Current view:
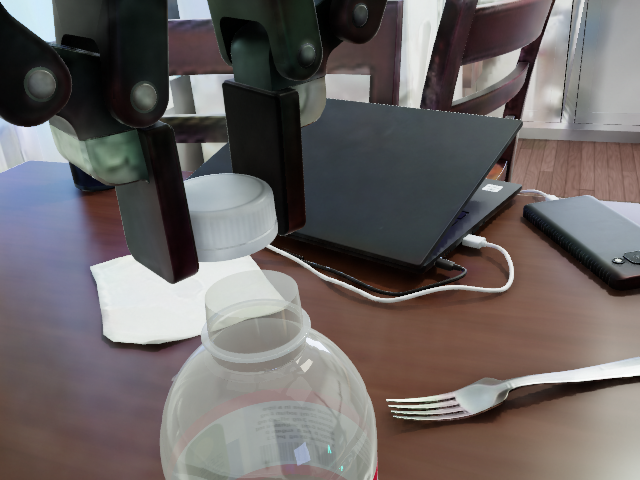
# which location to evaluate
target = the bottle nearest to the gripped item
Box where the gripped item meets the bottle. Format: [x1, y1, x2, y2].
[100, 180, 350, 430]
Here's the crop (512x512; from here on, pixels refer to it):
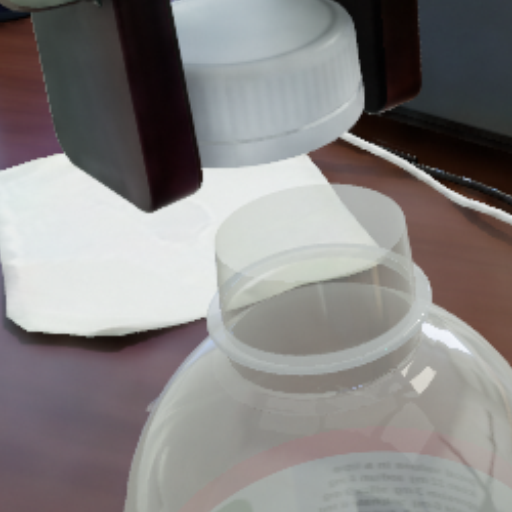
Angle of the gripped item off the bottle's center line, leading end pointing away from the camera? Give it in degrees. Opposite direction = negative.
1
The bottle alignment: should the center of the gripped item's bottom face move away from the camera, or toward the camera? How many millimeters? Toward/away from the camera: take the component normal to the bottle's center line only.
toward, 1.7 mm
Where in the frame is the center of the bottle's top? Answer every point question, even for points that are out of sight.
(309, 229)
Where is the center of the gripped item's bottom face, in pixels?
(248, 112)
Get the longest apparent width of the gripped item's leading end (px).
237 px
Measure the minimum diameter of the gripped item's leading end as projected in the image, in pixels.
101 px
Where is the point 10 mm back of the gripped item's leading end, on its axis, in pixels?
(237, 38)
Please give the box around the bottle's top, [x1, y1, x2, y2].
[212, 183, 405, 282]
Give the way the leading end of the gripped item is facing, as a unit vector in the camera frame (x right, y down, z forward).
[0.05, 0.89, 0.45]
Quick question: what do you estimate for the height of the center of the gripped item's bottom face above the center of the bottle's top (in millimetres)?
16.6 mm
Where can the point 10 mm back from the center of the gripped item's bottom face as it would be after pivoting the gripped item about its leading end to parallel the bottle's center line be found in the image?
(237, 37)
